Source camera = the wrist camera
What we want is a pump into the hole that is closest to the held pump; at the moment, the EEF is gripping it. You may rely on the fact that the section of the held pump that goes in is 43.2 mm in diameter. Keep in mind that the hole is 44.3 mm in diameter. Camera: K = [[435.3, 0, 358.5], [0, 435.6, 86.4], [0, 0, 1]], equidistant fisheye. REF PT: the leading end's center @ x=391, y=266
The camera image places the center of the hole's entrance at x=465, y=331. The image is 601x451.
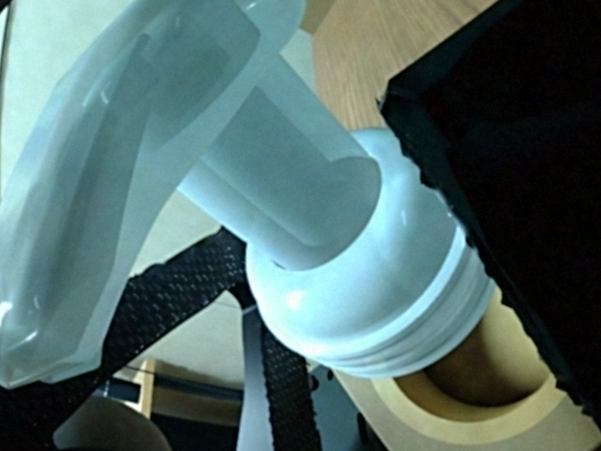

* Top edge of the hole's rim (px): x=475, y=239
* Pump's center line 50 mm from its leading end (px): x=184, y=80
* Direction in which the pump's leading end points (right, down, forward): [0.55, 0.68, 0.49]
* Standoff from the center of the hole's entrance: 27.9 mm
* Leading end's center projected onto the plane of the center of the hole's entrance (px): x=446, y=279

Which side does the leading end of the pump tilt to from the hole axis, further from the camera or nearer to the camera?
Nearer

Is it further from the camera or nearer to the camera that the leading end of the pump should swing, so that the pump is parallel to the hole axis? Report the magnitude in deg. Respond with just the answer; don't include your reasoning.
Further, 7 deg

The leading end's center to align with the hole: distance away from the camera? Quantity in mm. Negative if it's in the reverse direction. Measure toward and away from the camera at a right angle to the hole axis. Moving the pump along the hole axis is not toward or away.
-6.4

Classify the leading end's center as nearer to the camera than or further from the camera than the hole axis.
Further

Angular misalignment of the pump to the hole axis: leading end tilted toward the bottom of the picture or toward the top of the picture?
Down

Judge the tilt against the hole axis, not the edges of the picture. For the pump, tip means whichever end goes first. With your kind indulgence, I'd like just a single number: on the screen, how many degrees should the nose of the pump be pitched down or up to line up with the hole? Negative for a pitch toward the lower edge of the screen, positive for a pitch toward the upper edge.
+17°
